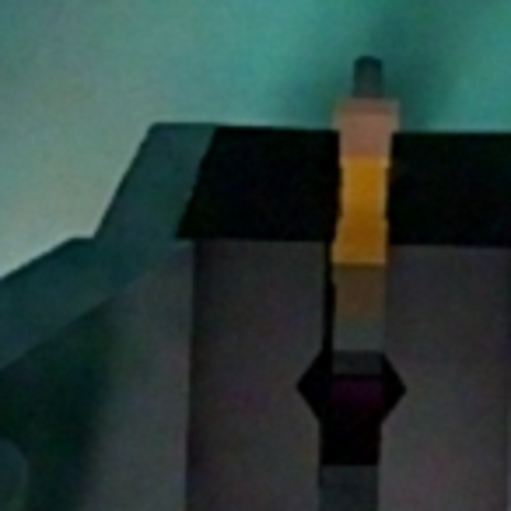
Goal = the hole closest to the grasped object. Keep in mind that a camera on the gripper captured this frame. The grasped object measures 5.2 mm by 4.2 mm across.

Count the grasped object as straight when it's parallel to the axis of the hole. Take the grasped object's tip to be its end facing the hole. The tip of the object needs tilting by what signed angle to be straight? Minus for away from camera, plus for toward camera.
-22°

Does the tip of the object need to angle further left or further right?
Further left

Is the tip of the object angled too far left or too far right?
Too far right

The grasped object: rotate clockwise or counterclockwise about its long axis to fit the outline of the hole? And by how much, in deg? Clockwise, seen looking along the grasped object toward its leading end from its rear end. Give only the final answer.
2 degrees counterclockwise

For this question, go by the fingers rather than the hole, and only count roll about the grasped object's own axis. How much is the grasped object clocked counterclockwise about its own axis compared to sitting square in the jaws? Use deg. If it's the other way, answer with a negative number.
0

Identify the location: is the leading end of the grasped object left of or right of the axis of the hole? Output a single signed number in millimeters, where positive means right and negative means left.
0
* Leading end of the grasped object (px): (359, 328)
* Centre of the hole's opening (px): (358, 418)
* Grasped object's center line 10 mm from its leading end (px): (363, 203)
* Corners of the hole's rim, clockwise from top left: (321, 380), (396, 381), (396, 458), (316, 457)
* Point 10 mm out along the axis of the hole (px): (362, 347)
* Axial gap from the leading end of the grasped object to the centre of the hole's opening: 12 mm
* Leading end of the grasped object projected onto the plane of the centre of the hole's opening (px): (354, 414)
